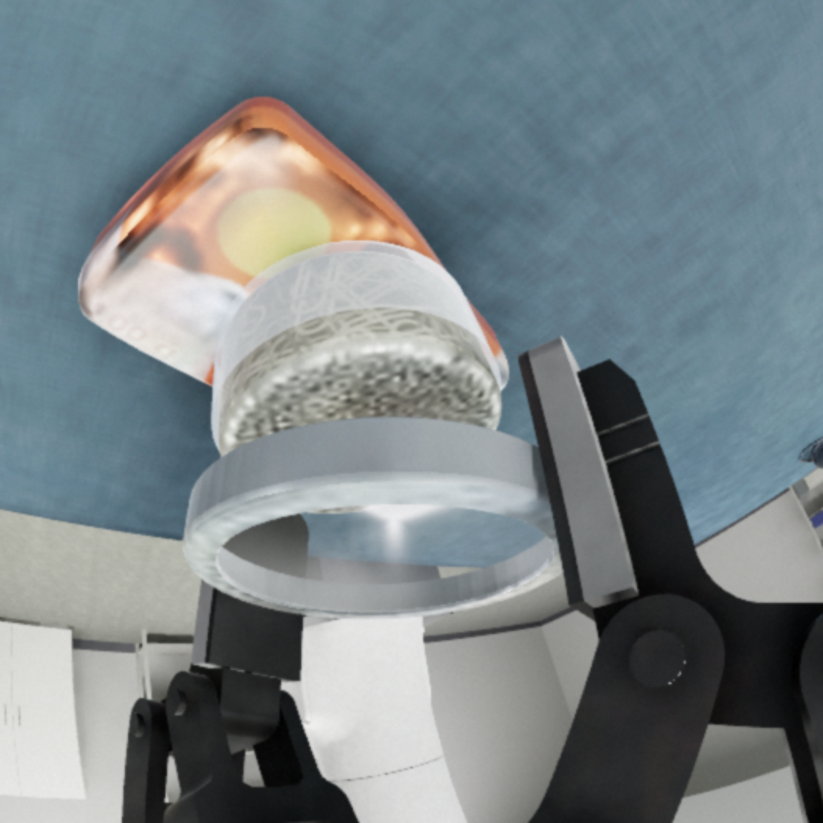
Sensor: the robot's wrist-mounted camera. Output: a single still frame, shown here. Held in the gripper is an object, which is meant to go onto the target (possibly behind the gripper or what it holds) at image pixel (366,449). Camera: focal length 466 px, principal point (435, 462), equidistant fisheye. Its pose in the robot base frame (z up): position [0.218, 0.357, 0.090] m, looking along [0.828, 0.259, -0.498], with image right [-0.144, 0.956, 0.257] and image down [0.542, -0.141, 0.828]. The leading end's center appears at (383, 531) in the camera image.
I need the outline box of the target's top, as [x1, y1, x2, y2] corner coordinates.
[220, 343, 503, 516]

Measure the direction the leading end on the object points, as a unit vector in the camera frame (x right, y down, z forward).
[-0.08, -0.85, 0.52]

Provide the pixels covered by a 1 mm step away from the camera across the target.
2.9

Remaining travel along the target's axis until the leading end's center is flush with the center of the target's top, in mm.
20 mm

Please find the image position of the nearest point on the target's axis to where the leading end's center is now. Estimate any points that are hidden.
(387, 542)

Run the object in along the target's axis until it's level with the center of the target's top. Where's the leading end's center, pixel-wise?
(362, 435)

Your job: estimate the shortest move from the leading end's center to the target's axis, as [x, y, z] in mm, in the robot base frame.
[4.8, 0.9, 0.0]

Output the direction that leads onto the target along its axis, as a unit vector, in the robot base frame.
[0.00, 0.00, -1.00]

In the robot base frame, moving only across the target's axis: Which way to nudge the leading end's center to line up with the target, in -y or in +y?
+y

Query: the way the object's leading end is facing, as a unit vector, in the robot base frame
[-0.02, 0.18, -0.98]

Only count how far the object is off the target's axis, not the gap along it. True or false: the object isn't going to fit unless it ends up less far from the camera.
False

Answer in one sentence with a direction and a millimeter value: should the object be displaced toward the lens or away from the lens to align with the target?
It should be displaced 5 mm away from the lens.

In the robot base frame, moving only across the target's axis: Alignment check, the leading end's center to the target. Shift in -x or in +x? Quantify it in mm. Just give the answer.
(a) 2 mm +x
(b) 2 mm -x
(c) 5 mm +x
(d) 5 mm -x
c

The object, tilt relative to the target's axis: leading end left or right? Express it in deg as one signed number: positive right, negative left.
10

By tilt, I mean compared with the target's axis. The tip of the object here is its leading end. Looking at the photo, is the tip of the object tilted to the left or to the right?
To the right.
